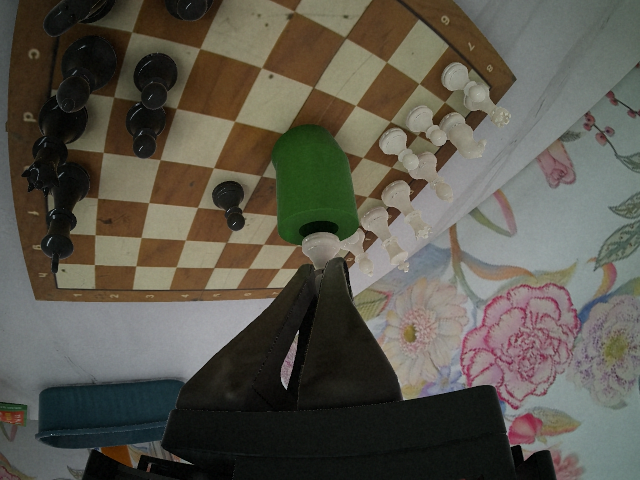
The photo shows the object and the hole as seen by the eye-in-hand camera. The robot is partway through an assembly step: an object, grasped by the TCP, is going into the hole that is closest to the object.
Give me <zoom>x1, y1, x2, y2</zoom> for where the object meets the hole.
<zoom>250, 190, 350, 290</zoom>
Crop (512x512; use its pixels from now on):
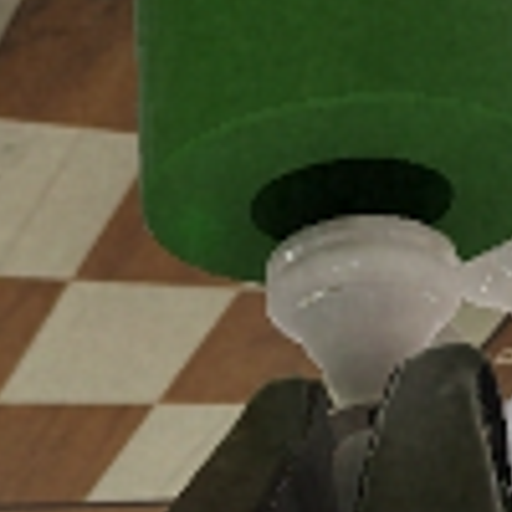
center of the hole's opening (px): [351, 205]
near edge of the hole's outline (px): [347, 158]
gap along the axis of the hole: 3.3 mm
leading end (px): [361, 263]
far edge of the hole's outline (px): [356, 247]
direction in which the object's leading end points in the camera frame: [-0.07, -0.86, 0.50]
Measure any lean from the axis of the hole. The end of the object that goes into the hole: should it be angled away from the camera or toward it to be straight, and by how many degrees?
Toward the camera, 5.9°
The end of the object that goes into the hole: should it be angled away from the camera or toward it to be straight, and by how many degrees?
Toward the camera, 5.9°
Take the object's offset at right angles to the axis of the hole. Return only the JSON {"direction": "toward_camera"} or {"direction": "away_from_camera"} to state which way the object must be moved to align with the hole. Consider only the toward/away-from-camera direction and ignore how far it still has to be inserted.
{"direction": "toward_camera"}
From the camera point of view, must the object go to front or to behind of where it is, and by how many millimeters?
To front, 4.2 mm
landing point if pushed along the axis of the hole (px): [358, 227]
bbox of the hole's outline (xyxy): [248, 157, 454, 248]
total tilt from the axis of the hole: 6.0 degrees
